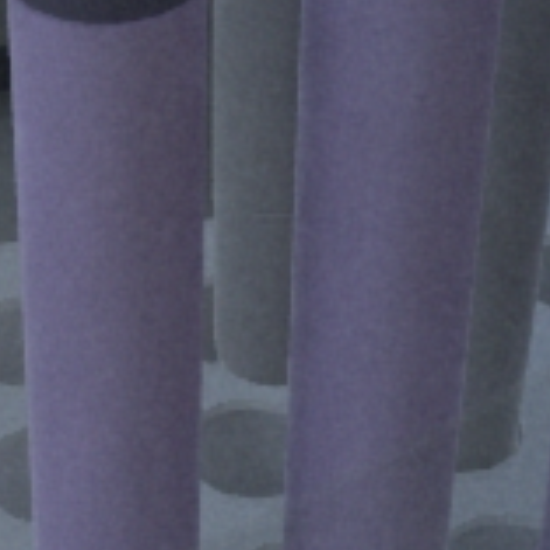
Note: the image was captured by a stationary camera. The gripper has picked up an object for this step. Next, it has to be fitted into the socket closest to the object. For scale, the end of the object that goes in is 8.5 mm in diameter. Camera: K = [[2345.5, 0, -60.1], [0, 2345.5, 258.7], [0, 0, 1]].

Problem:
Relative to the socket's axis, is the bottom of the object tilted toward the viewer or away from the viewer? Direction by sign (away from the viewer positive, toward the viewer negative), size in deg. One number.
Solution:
-8.8

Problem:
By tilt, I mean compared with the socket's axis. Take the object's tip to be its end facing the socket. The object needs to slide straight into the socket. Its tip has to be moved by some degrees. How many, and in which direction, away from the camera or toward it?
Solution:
8.8 degrees, away from the camera.

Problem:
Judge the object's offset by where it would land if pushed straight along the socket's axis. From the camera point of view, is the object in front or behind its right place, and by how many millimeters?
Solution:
Behind, 0.6 mm

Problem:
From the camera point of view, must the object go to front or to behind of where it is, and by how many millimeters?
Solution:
To front, 0.6 mm

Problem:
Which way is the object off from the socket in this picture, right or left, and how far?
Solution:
Right, 1.5 mm

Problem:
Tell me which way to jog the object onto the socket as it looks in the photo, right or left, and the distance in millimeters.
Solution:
Left, 1.5 millimeters

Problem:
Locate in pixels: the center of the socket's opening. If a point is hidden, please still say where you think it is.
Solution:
(253, 447)

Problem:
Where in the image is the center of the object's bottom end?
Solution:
(279, 359)

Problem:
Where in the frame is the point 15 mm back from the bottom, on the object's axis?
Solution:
(282, 157)

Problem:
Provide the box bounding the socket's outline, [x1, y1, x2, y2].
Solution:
[181, 398, 325, 497]

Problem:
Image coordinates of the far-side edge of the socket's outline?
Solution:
(255, 398)

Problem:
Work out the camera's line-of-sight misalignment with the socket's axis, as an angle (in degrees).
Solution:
46.3 deg

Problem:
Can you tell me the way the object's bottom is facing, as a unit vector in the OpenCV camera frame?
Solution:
[0.06, 0.86, 0.50]

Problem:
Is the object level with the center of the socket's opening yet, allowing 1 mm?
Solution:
no

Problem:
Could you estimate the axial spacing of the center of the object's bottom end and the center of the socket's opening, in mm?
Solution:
7.4 mm

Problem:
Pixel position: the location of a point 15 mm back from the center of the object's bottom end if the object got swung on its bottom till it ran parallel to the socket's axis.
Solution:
(287, 177)

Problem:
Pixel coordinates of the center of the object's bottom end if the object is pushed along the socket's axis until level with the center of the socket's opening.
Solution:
(275, 442)
